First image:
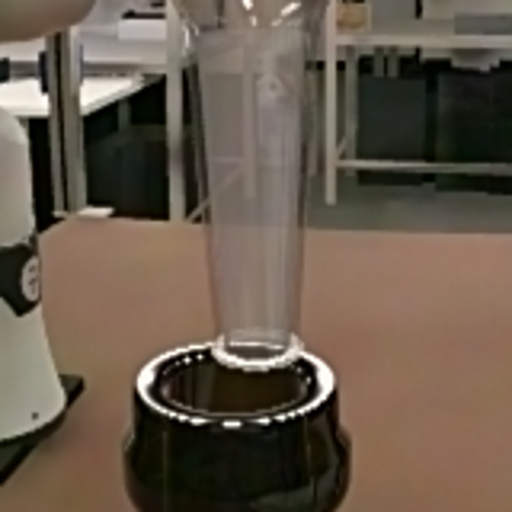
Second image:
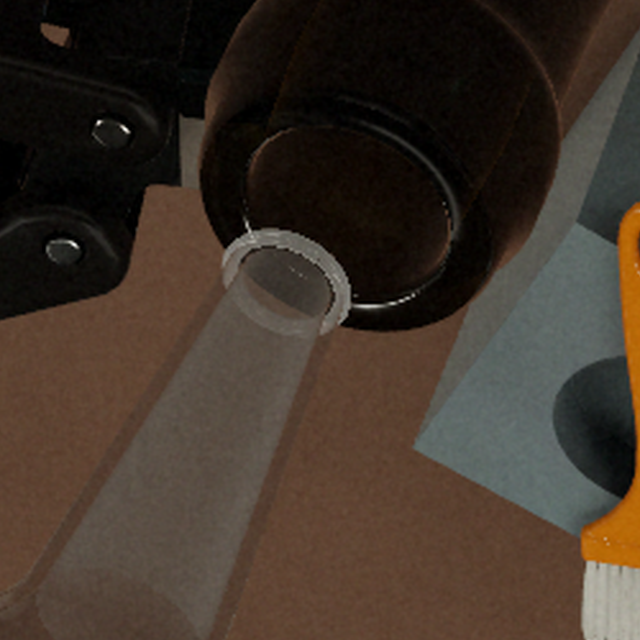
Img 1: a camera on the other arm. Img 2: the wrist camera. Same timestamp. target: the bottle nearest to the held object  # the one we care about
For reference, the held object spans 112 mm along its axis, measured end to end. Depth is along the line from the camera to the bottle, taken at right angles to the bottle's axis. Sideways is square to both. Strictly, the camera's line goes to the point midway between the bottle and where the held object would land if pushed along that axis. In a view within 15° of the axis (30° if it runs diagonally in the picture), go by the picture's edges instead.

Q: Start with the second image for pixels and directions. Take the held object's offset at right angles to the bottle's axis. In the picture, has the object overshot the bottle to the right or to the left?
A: It has overshot to the left.

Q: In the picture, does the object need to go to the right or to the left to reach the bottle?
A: It needs to go to the right.

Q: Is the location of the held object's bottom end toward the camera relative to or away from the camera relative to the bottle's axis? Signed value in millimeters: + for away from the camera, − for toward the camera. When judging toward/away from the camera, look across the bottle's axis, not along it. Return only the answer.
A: 4

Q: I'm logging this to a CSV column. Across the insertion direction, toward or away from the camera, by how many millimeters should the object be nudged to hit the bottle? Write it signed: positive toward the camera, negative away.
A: 4

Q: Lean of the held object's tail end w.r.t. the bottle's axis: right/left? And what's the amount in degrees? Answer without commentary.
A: left, 1°
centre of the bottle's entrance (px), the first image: (234,380)
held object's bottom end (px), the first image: (257,354)
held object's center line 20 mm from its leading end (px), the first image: (253,210)
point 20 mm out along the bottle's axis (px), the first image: (231,243)
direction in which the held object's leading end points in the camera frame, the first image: [0.00, 0.99, 0.17]
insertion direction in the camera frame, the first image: [0.00, 0.99, 0.16]
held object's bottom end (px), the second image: (289,277)
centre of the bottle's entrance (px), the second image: (344,219)
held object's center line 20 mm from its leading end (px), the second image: (214,429)
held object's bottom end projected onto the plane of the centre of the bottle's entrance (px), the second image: (308,238)
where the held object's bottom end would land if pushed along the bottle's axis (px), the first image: (258,391)

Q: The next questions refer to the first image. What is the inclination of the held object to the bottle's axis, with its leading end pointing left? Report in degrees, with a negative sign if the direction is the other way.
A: 0
